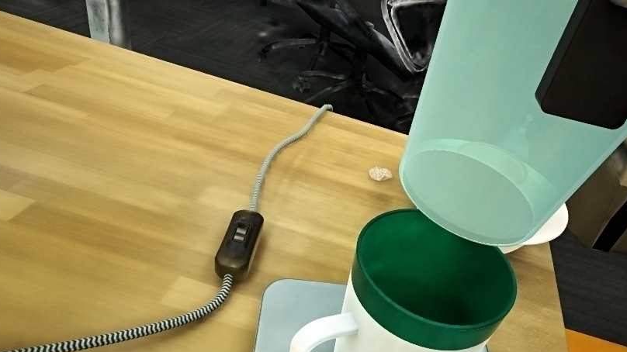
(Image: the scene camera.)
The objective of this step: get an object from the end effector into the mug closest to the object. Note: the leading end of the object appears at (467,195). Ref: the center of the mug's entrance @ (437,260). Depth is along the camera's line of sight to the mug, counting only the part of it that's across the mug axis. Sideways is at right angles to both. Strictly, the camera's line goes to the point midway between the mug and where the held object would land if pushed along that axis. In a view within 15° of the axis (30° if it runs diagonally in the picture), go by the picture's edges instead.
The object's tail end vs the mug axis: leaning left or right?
Right
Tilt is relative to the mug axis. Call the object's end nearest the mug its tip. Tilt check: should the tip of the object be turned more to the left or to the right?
right
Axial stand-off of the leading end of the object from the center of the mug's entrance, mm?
37.3 mm
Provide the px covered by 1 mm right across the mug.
2.3
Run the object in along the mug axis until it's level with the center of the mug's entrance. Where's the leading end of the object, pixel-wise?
(437,261)
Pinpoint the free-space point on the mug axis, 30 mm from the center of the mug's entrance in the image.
(460,208)
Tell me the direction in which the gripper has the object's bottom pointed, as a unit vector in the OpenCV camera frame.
[-0.30, 0.73, 0.62]
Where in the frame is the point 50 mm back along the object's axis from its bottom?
(532,79)
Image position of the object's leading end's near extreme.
(450,234)
